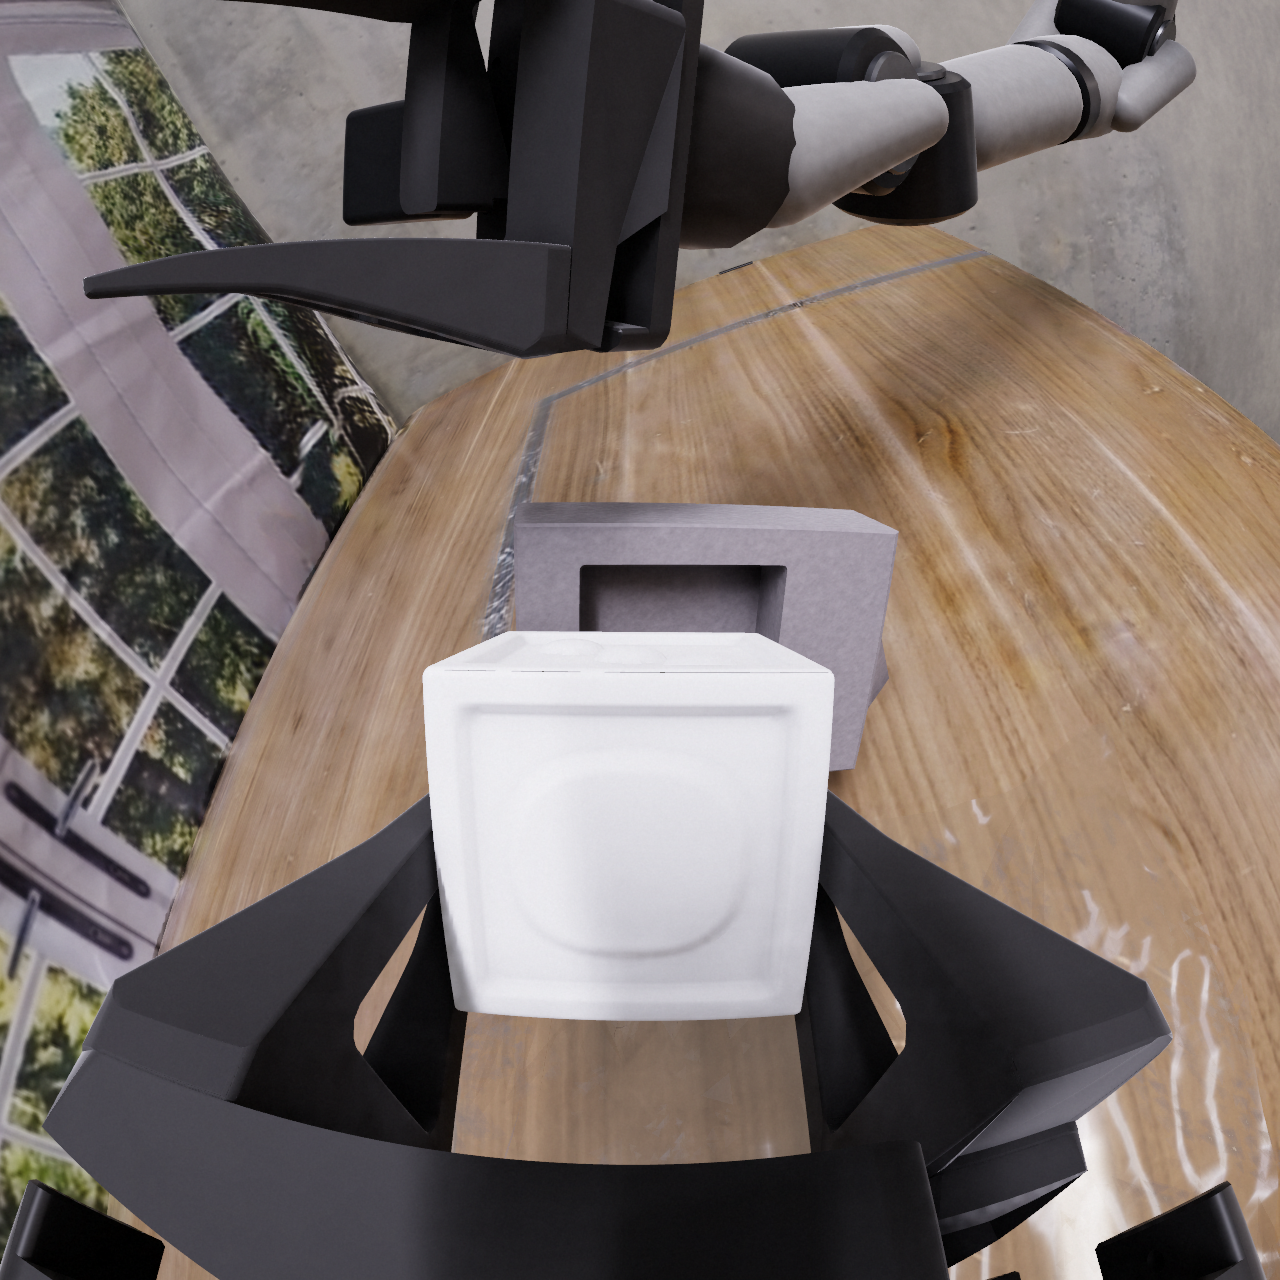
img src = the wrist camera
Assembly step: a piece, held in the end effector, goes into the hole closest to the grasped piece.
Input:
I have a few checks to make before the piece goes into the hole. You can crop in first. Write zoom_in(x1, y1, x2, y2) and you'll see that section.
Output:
zoom_in(250, 400, 990, 1140)
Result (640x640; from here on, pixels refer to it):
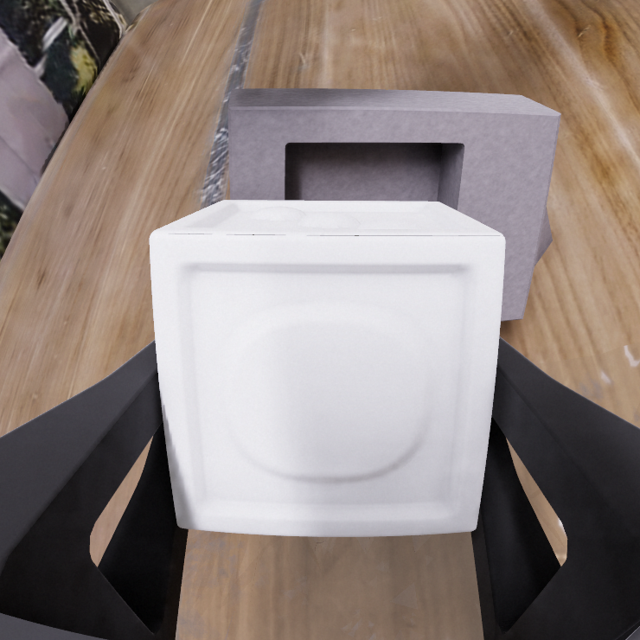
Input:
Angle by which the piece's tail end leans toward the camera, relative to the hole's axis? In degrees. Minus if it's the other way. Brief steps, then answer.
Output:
Leading end at (329, 309)
50 mm back along its center line: (326, 397)
If it were straight, that would be at (368, 463)
The difference has a component of 65.6 px toward the camera
At about 4.17 px/mm, that's 65.6 / 4.17 = 15.7 mm
Its tail end leans asin(15.7 / 50) = 18° that way, so its leading end points away from the camera
Answer: 18
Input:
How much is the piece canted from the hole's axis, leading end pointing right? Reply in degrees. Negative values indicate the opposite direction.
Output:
2
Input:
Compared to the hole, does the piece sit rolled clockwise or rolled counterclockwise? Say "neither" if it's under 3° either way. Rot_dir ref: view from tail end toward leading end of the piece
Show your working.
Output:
Across its leading end, its midline runs from (222, 307) to (437, 309)
Matched to the hole, that would run from (222, 306) to (437, 310)
So it's rolled about 1° counterclockwise
Answer: neither
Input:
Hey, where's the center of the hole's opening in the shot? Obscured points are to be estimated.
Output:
(372, 227)
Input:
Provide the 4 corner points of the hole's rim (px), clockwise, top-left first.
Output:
(285, 142), (465, 143), (445, 298), (285, 306)
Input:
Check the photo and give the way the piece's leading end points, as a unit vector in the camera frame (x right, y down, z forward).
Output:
[0.00, -0.10, 0.99]
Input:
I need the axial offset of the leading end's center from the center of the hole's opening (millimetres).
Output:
38.0
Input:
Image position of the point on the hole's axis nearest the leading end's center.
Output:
(403, 291)
